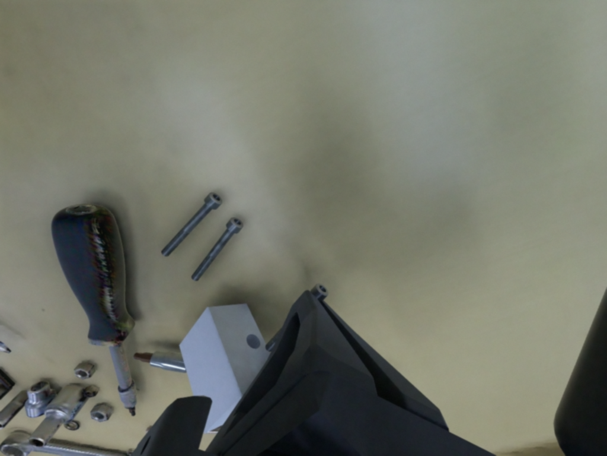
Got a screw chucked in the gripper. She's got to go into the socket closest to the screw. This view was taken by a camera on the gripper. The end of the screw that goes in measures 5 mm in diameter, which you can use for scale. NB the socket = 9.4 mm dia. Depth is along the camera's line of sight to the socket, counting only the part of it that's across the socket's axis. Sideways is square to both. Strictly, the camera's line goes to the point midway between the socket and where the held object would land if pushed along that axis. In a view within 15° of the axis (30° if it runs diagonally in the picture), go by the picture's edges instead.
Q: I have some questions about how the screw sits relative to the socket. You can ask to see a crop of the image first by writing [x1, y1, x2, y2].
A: [220, 300, 320, 400]
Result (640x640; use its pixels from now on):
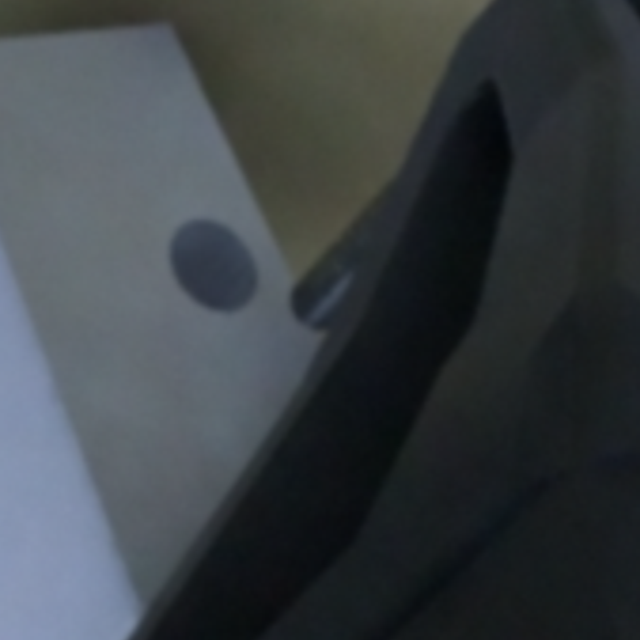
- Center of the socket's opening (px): (214,264)
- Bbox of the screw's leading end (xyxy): [286, 285, 333, 334]
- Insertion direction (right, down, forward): [-0.59, 0.73, 0.34]
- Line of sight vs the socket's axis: 46°
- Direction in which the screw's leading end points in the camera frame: [-0.59, 0.74, 0.33]
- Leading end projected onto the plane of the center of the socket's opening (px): (289,331)
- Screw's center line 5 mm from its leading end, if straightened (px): (340,277)
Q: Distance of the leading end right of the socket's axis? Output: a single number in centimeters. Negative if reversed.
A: 0.91
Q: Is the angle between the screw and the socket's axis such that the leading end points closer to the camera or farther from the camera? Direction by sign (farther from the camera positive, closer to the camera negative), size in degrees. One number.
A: -1
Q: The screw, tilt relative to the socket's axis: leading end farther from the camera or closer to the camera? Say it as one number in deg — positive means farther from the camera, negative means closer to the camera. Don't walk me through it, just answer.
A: -1
